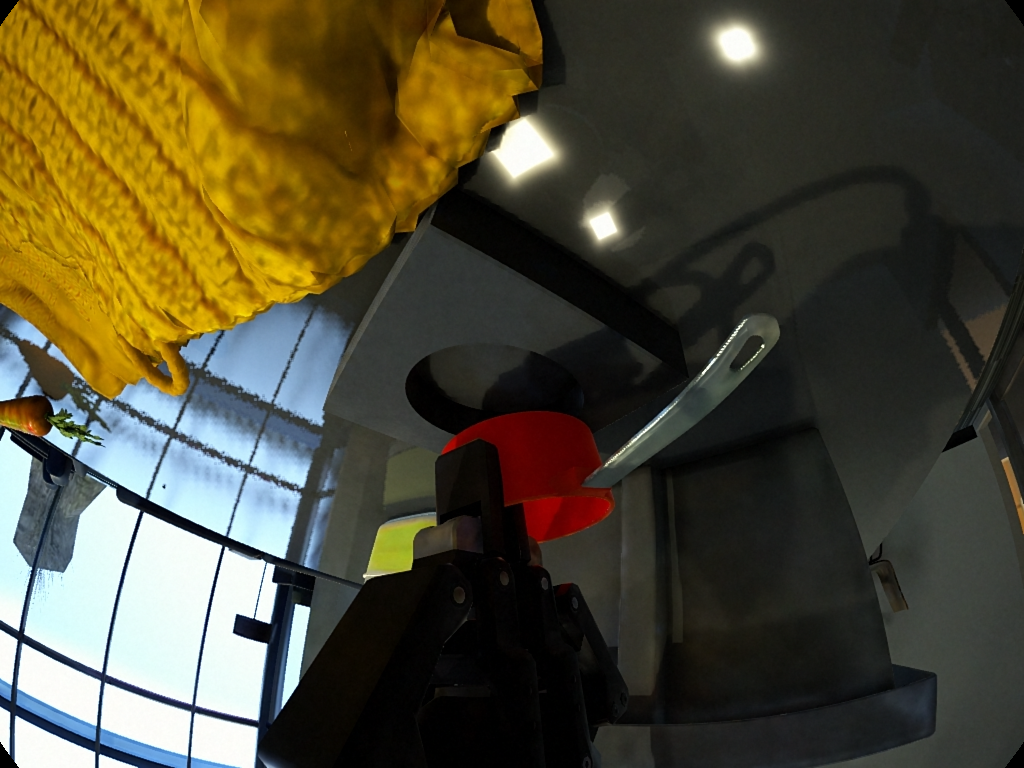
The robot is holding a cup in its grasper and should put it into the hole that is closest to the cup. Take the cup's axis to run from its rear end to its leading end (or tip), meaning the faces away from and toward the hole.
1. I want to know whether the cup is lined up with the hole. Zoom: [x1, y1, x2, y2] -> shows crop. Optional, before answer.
[280, 270, 660, 650]
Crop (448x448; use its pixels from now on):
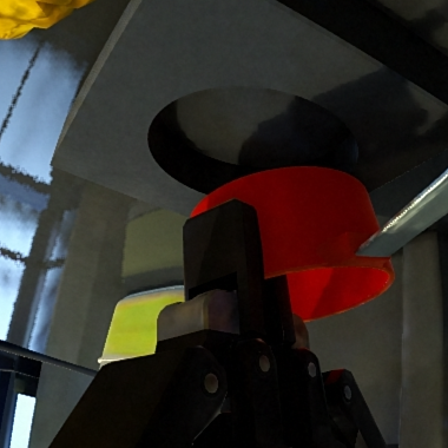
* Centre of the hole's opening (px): (251, 155)
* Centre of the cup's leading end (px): (278, 209)
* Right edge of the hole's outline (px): (356, 163)
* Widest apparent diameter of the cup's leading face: 177 px
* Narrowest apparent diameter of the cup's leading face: 76 px
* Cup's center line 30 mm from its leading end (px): (294, 294)
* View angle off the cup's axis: 64°
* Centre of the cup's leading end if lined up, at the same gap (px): (249, 175)
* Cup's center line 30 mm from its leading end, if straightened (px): (272, 295)
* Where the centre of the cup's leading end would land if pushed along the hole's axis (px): (279, 191)
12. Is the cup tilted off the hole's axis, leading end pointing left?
Yes
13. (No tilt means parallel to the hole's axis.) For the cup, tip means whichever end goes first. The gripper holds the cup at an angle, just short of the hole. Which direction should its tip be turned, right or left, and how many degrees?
Right, 13 degrees
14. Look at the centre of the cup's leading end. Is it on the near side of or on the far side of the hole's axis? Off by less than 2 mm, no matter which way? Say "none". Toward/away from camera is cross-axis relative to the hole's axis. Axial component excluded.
Far side
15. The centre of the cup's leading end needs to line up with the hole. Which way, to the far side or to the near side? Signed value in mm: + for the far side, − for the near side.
-21.0
